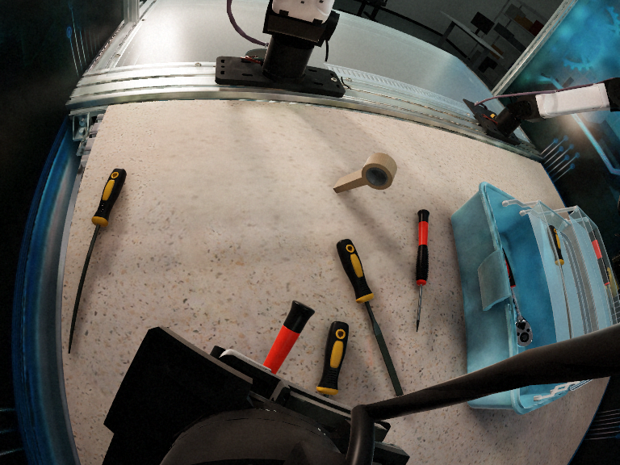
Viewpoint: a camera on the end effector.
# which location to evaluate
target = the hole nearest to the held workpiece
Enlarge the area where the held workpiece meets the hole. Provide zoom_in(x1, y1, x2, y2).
zoom_in(170, 80, 500, 410)
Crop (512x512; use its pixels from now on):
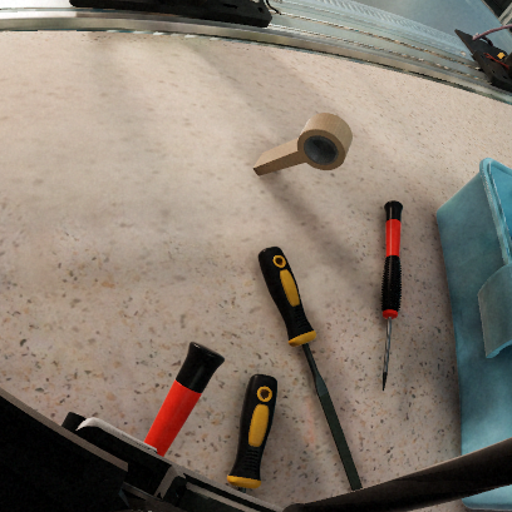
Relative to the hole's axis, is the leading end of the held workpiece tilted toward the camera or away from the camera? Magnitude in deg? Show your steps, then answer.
If it were straight, the held workpiece would be seen about 71° from end-on
It's seen about 93° from end-on
Its back end leans 93 - 71 = 22° away from the camera, so its leading end points toward the camera
Answer: 22° toward
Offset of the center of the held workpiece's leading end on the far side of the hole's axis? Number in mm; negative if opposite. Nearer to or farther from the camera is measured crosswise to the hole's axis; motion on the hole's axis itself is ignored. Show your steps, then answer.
Leading end at (209, 348), hole at (320, 150)
Gap along the axis ≈ 146.9 mm
Pushed straight in, it lands at (321, 134)
Its miss has a component of 14.5 px toward the camera
Scale that way ≈ 1.27 px/mm
Offset = 14.5 / 1.27 = 11.4 mm
Answer: -11.4
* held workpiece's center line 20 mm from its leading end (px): (185, 392)
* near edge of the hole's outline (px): (326, 139)
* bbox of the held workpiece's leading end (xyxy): [191, 339, 226, 357]
